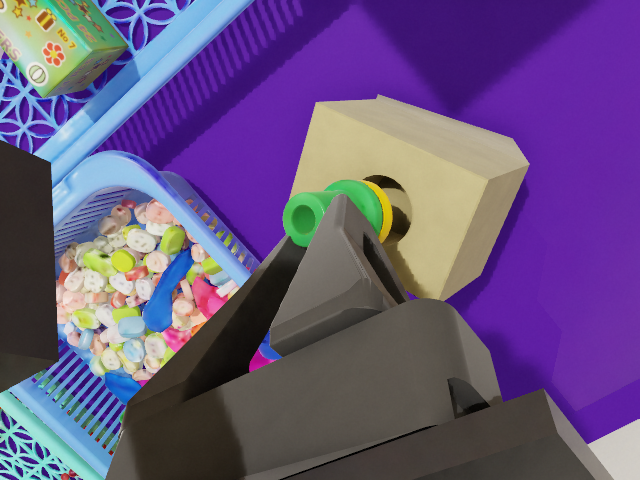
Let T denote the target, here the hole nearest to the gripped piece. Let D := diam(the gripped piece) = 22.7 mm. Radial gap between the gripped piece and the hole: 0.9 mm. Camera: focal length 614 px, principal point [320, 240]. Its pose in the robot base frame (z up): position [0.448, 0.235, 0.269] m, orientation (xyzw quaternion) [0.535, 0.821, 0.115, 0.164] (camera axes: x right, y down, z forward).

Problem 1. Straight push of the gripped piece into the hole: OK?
Not yet. Tilt the gripped piece's back end 8° toward the bottom of the picture, pivoting on its leading end. Move the gripped piece 2.7 mm away from the viewer. Then push it straight in.
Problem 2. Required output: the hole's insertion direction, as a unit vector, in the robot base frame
[-0.07, 0.44, -0.89]
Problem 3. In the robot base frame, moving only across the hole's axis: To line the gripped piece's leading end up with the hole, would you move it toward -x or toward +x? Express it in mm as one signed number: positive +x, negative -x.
2.2
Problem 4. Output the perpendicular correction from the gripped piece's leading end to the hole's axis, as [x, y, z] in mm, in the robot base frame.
[2.2, -1.4, -0.8]
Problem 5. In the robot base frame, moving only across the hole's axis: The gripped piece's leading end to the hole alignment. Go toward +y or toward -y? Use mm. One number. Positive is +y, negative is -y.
-1.4
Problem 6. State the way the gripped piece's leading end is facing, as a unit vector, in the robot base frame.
[0.05, 0.51, -0.86]
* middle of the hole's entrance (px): [379, 210]
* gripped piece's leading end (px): [362, 215]
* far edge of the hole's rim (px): [350, 220]
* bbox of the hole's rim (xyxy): [348, 174, 412, 246]
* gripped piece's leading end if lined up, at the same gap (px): [355, 219]
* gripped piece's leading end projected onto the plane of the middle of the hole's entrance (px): [385, 207]
